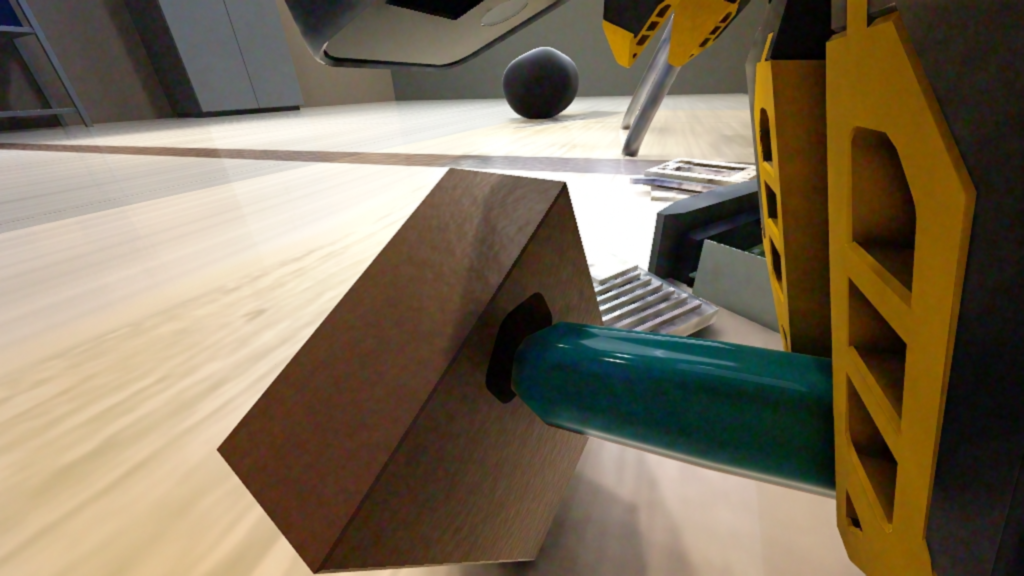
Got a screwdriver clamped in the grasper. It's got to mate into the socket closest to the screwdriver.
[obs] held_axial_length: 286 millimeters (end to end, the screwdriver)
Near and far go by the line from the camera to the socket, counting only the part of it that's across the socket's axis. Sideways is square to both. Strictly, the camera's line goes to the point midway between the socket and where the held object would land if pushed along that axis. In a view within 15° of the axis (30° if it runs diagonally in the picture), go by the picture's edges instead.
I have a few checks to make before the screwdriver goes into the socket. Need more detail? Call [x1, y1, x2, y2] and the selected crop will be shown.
[350, 96, 830, 576]
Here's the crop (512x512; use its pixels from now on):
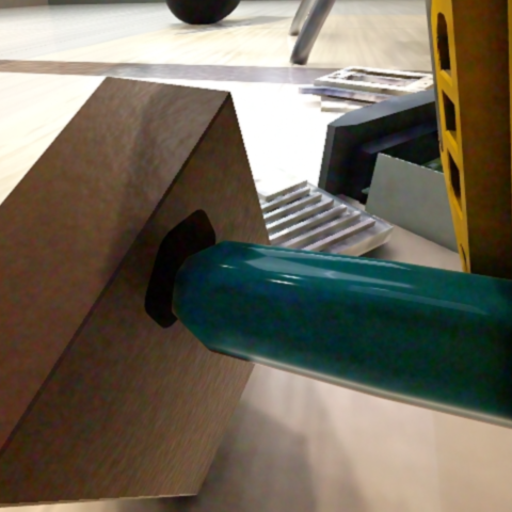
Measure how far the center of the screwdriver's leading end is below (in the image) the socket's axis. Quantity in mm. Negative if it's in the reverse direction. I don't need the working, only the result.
3.7
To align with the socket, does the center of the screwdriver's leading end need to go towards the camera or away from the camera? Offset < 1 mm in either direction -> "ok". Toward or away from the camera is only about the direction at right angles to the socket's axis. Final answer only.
Away
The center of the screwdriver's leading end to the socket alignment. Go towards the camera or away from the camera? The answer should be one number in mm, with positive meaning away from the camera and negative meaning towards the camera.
1.6
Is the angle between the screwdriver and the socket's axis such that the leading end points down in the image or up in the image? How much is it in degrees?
Down, 12 degrees
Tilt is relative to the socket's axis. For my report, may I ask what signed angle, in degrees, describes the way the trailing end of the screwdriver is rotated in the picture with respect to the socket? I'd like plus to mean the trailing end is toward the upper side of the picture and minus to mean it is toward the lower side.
+12°
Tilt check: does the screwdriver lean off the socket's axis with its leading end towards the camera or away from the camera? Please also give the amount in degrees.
Towards, 5 degrees
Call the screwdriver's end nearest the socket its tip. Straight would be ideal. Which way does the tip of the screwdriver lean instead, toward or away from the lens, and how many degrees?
Toward the lens, 5°
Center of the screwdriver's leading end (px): (180, 287)
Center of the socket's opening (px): (184, 269)
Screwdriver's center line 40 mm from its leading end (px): (414, 334)
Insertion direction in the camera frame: [-0.81, -0.26, 0.52]
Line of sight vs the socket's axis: 63 degrees
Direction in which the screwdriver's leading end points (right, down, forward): [-0.91, -0.10, 0.40]
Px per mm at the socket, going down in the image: 4.9
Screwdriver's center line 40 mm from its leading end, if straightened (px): (407, 391)
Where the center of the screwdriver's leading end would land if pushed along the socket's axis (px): (173, 284)
